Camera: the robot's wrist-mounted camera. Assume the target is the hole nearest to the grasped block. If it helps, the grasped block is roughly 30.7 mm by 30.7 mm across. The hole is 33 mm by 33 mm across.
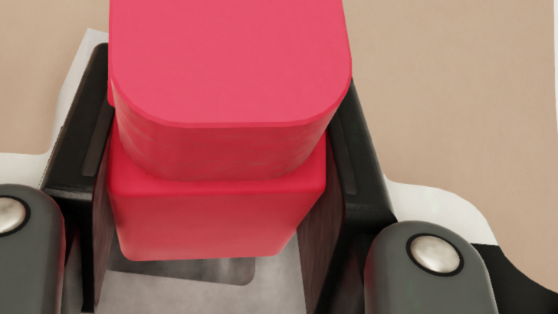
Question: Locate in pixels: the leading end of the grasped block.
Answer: [200, 180]
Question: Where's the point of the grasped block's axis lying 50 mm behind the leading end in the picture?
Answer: [225, 43]
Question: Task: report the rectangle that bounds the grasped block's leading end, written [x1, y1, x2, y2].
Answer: [120, 109, 285, 262]
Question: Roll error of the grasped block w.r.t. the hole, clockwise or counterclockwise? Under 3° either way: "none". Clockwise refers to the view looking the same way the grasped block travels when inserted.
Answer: counterclockwise
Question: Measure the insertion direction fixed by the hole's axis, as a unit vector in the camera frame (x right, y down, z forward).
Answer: [-0.40, 0.32, 0.86]
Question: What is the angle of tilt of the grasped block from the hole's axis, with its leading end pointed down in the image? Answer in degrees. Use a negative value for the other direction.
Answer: 2.8
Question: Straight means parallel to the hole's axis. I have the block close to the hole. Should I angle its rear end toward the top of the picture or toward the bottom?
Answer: Bottom
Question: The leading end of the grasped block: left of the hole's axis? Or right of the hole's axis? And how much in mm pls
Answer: right, 1 mm
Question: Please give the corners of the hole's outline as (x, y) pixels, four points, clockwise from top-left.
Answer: [115, 106], [259, 137], [254, 287], [94, 268]
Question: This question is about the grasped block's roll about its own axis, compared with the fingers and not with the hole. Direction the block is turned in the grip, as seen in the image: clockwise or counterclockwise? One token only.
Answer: counterclockwise
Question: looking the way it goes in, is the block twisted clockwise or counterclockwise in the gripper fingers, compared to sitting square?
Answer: counterclockwise
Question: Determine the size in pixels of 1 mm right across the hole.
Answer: 4.6
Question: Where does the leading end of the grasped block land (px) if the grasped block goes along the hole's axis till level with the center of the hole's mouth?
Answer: [187, 190]
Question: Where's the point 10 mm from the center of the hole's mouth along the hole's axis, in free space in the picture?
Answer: [203, 184]
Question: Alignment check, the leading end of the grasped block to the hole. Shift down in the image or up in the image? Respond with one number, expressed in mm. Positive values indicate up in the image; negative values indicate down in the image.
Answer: -1
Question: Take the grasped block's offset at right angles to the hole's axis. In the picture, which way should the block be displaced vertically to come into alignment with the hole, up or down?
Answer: Down
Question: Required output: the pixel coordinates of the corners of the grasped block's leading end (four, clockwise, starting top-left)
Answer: [122, 110], [271, 109], [285, 256], [120, 262]
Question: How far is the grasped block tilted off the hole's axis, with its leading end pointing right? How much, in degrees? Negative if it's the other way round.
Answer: 18.3
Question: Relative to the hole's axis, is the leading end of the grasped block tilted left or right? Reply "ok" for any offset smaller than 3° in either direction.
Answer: right
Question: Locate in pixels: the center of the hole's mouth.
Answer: [184, 196]
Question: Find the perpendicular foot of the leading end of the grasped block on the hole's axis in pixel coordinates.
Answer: [197, 188]
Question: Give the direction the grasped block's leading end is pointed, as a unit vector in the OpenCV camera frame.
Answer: [-0.09, 0.40, 0.91]
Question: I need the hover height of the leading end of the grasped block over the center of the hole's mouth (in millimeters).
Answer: 7 mm
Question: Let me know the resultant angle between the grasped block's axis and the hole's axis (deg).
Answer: 18.5°
